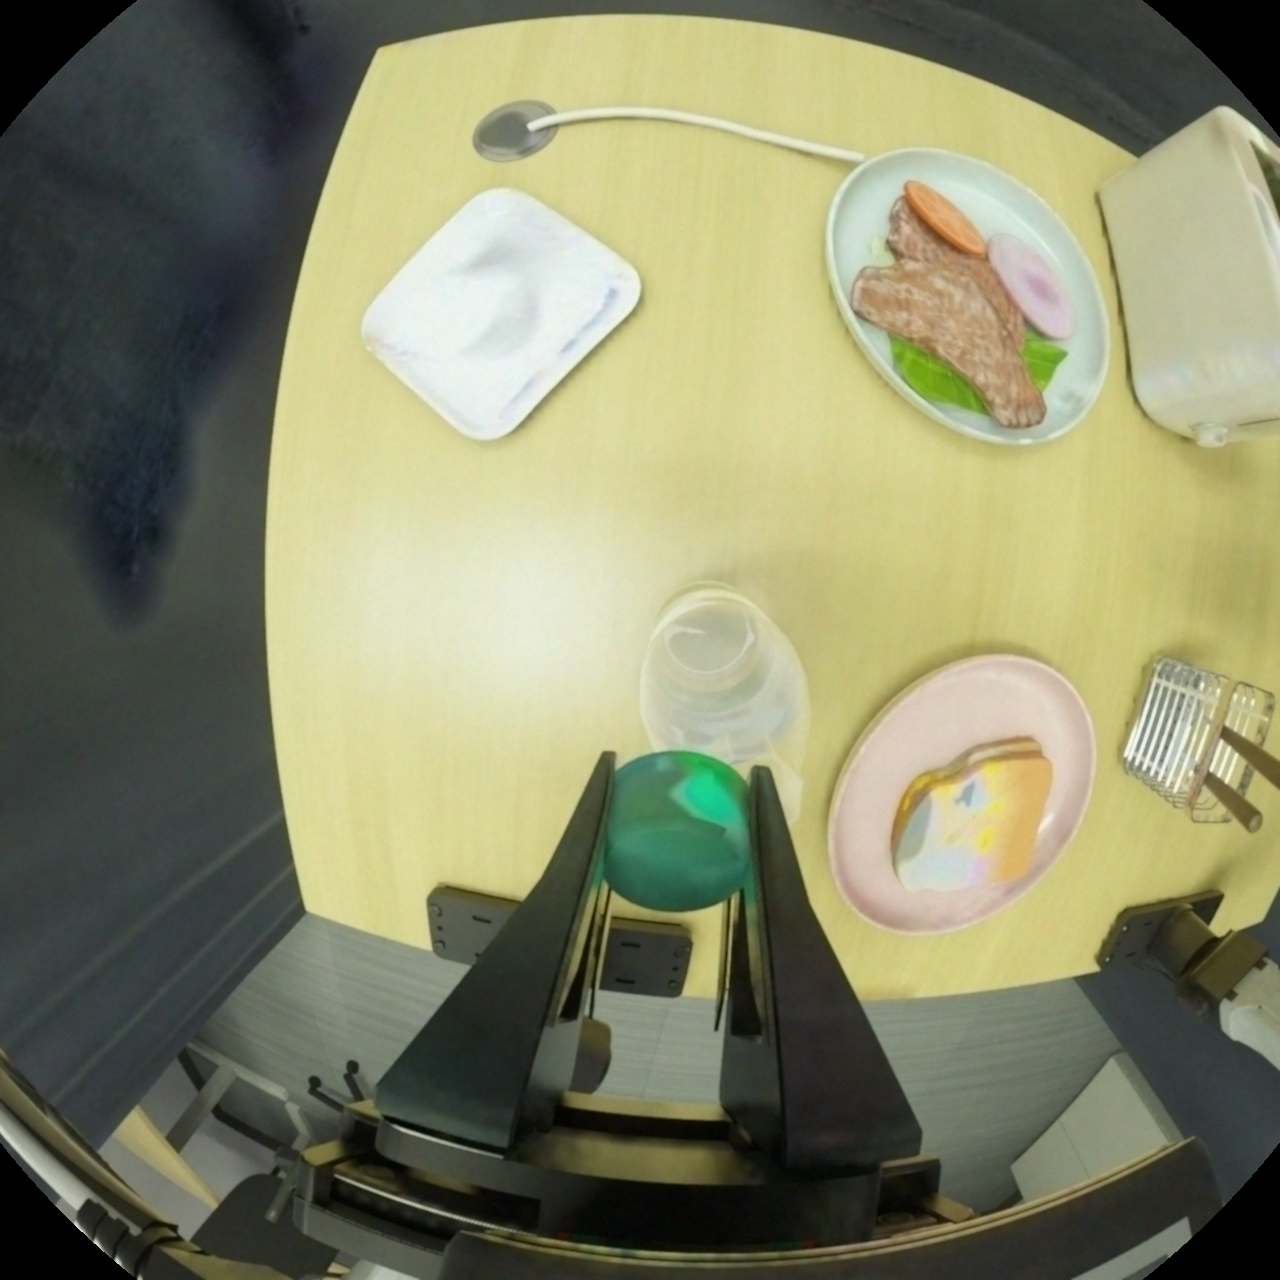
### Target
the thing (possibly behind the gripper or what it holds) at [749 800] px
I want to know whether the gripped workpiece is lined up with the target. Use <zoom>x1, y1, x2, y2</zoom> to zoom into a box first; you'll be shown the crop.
<zoom>430, 510, 900, 980</zoom>
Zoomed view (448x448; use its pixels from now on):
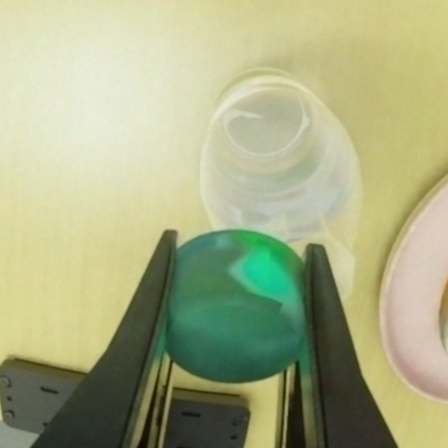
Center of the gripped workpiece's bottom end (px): [235, 282]
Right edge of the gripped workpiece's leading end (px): [307, 276]
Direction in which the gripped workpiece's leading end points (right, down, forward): [0.08, -0.49, 0.87]
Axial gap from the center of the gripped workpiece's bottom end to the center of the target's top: 5.8 mm
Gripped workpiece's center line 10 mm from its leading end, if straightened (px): [235, 304]
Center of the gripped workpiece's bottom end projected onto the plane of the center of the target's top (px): [235, 270]
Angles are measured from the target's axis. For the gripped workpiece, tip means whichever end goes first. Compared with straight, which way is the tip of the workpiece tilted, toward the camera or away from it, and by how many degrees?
Toward the camera, 18°
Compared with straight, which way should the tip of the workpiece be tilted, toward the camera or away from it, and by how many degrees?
Away from the camera, 18°
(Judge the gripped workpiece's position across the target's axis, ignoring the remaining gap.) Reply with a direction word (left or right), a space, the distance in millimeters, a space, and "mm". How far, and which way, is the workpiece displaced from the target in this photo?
left 15.9 mm
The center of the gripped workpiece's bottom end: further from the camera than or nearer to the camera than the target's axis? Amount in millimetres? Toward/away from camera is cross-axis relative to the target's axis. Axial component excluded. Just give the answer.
4.1 mm nearer
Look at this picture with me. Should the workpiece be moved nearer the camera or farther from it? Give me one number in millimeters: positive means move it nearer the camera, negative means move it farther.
-4.1 mm
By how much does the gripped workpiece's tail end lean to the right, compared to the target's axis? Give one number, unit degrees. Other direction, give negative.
-4
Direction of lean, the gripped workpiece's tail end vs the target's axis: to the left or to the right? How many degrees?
4 degrees left
